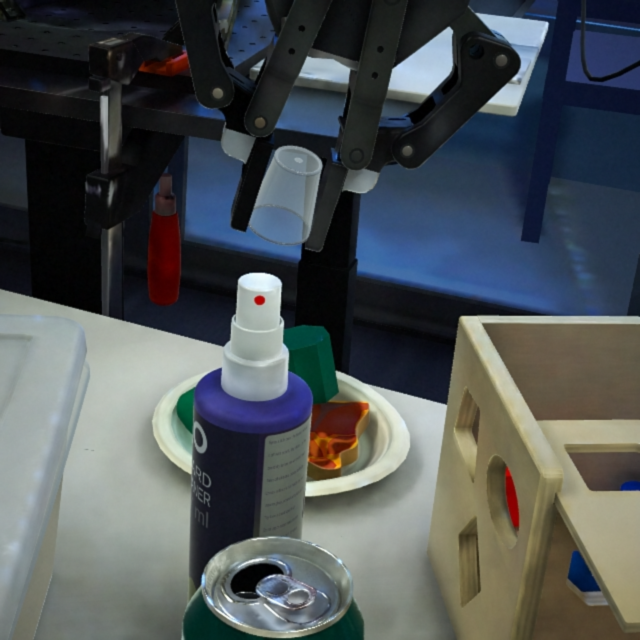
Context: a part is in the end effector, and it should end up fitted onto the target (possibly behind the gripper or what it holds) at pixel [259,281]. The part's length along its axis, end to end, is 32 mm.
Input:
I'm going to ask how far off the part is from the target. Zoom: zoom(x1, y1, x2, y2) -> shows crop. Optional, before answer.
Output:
zoom(100, 100, 340, 340)
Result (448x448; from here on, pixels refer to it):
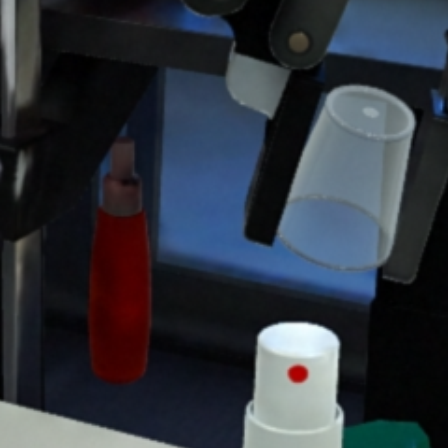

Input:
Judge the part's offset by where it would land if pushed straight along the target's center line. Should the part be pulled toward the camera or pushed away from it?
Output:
pushed
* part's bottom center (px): [332, 234]
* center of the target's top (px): [298, 337]
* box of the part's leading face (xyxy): [273, 197, 391, 272]
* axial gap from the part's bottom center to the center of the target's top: 25.6 mm

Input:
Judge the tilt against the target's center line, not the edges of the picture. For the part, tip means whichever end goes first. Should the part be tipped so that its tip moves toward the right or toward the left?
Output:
Its tip should move toward the right.

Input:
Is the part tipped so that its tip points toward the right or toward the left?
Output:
Its tip points toward the left.

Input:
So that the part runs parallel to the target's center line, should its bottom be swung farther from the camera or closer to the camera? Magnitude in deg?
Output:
closer, 13°

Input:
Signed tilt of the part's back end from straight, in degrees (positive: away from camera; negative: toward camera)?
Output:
-13°
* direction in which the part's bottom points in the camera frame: [-0.27, 0.75, 0.61]
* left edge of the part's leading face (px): [272, 220]
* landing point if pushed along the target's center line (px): [325, 344]

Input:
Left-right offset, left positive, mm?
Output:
-5.9 mm

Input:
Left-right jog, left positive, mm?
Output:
5.9 mm
